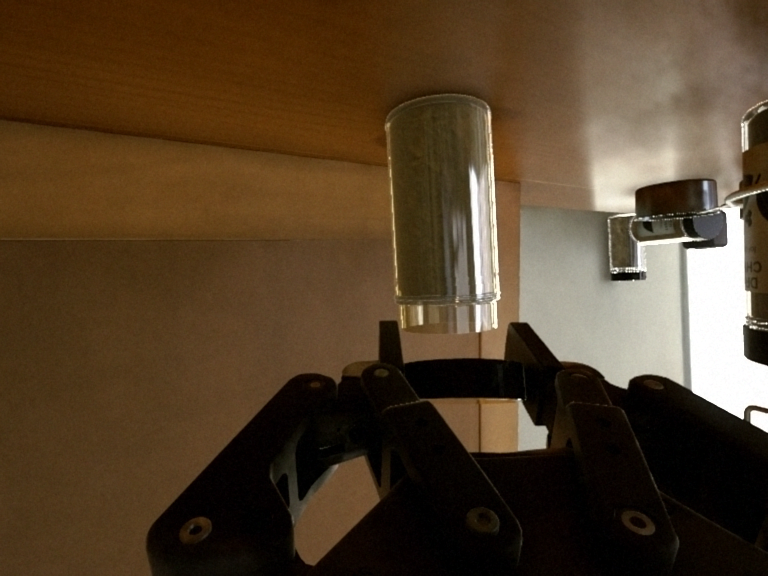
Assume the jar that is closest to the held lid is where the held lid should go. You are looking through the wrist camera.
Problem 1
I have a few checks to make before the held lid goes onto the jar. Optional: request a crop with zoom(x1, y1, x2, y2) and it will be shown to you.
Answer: zoom(370, 250, 610, 490)
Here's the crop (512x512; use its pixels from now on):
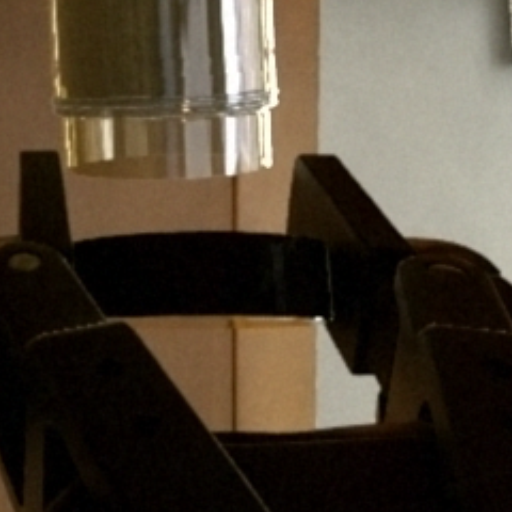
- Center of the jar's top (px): (166, 165)
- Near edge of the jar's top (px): (165, 179)
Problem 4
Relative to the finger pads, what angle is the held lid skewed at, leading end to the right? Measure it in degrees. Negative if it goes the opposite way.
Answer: 0
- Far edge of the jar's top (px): (166, 153)
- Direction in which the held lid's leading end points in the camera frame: [0.00, -0.95, 0.30]
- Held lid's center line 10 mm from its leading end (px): (192, 309)
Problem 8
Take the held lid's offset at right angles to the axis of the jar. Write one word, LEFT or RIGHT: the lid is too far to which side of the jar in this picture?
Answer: RIGHT
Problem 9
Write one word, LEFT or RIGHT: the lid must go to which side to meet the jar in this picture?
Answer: LEFT
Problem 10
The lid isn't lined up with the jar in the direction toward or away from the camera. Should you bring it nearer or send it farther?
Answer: Farther
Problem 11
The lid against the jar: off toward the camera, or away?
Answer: toward the camera
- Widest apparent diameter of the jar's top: 206 px
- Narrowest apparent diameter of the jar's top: 26 px
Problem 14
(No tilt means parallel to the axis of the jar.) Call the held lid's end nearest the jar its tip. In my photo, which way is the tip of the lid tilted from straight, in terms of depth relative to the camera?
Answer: Away from the camera
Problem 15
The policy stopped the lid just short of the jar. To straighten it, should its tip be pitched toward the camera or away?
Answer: Its tip should be pitched toward the camera.
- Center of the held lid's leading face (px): (189, 249)
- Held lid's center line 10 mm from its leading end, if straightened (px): (192, 307)
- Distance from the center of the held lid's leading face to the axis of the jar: 26.0 mm
